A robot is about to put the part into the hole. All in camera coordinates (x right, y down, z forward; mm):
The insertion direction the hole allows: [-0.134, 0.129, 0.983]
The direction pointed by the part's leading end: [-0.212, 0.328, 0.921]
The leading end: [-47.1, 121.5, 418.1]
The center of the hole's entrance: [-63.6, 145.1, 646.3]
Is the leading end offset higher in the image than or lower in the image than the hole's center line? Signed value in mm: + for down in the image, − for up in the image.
6.2
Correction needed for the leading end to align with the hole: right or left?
Right
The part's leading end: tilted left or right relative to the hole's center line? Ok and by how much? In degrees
Left, 5 degrees
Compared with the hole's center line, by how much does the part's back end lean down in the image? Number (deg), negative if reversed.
-12
